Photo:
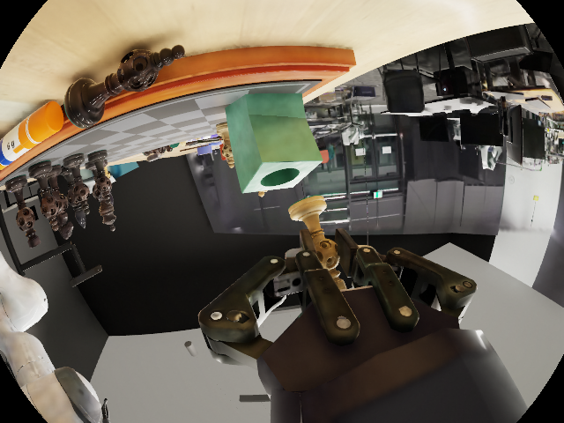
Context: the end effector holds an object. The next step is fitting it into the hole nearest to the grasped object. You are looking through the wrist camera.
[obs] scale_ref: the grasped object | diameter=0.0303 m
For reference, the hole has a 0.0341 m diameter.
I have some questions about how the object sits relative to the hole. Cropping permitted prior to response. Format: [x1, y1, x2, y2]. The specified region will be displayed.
[200, 150, 360, 310]
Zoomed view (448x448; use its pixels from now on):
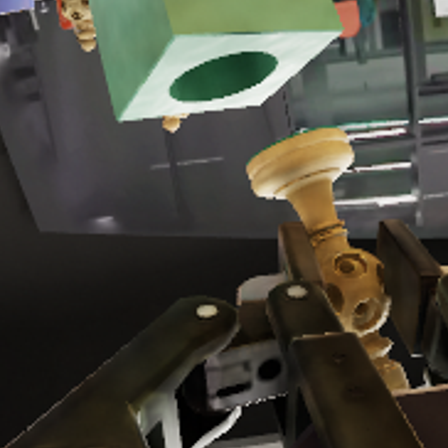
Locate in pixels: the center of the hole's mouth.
(223, 78)
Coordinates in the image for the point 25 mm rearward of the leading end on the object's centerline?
(324, 229)
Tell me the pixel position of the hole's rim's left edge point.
(169, 96)
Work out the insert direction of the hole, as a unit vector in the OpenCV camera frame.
[-0.28, -0.94, 0.21]
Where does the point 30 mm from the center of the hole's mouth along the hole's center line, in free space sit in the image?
(253, 172)
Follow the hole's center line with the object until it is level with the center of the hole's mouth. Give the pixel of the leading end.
(266, 63)
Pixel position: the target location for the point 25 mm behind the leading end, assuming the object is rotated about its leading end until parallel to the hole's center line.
(322, 231)
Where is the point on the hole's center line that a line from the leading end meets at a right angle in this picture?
(249, 162)
